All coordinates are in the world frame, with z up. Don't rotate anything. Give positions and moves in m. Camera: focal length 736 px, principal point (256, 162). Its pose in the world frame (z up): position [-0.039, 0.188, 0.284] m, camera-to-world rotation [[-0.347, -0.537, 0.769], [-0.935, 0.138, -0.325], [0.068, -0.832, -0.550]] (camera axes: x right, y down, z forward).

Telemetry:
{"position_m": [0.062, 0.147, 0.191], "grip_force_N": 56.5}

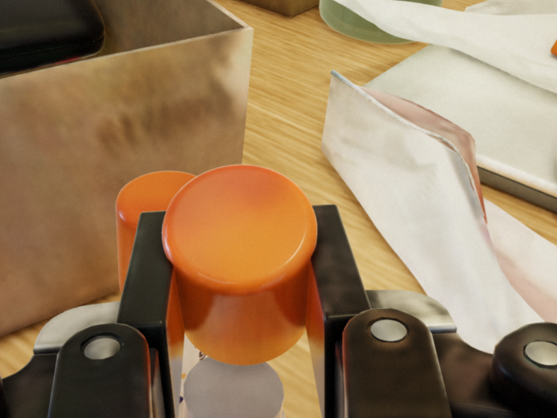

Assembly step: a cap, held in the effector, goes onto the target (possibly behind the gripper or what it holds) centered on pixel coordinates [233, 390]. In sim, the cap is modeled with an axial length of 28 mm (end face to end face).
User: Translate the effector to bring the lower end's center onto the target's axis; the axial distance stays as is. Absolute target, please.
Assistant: [0.060, 0.149, 0.191]
